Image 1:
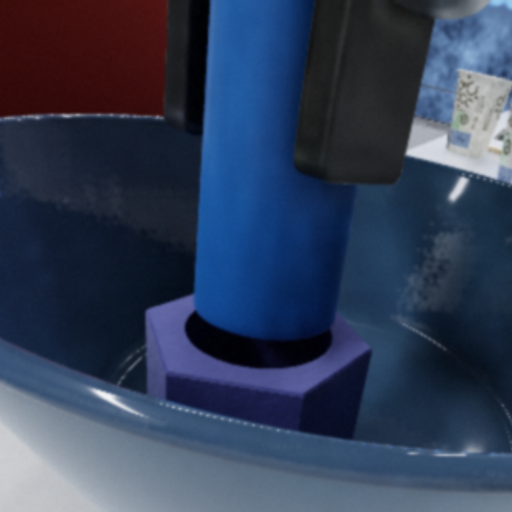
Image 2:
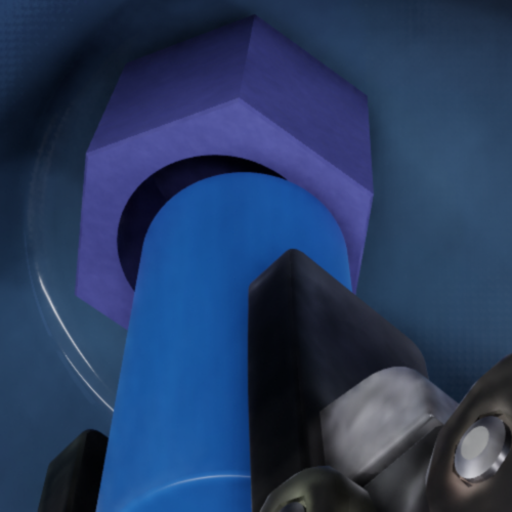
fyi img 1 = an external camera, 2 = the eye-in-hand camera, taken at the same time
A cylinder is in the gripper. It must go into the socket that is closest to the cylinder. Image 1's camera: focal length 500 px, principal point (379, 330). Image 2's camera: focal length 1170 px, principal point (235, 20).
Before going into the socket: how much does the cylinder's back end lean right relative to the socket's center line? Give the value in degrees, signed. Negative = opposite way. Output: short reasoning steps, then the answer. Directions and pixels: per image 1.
Leading end at (266, 309)
50 mm back along its center line: (297, 53)
If it were straight, that would be at (293, 51)
The difference has a component of 4.2 px right
At about 5.91 px/mm, that's 4.2 / 5.91 = 0.7 mm
Its back end leans asin(0.7 / 50) = 1° that way, so its leading end points left
Final answer: 1
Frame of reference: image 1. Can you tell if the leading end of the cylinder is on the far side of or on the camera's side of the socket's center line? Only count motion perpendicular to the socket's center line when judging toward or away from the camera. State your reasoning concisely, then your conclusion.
Image 1: leading end at (266, 309), socket at (261, 328)
Image 2: leading end at (244, 261), socket at (219, 248)
Let g be the gap along the axis, d the offset away from image 1's camera, and s the offset to the right in image 1
s ≈ 0.7 mm
In image 1 it looks 4.3 mm out along the axis: 0.87 g + 0.49 d = 4.3
In image 2 it looks 3.9 mm across the axis (right is positive): 0.98 d + 0.2 s = 3.9
Solving: g = 2.8 mm, d = 3.8 mm
Final answer: far side
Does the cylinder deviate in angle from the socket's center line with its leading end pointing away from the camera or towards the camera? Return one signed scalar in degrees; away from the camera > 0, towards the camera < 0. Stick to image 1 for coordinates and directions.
-3
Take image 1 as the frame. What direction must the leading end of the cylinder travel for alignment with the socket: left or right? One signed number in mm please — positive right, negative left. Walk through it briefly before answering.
Leading end at (266, 309), socket at (261, 328)
Gap along the axis ≈ 2.7 mm
Pushed straight in, it lands at (265, 320)
Its miss has a component of 3.1 px right
Scale that way ≈ 4.74 px/mm
Offset = 3.1 / 4.74 = 0.7 mm
Final answer: -0.7
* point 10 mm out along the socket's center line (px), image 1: (265, 286)
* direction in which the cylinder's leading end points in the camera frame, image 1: [-0.20, 0.89, 0.40]
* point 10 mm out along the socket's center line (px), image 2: (212, 285)
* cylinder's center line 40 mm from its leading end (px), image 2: (239, 455)
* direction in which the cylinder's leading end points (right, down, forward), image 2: [0.02, -0.35, 0.94]
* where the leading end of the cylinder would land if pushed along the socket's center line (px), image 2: (245, 252)
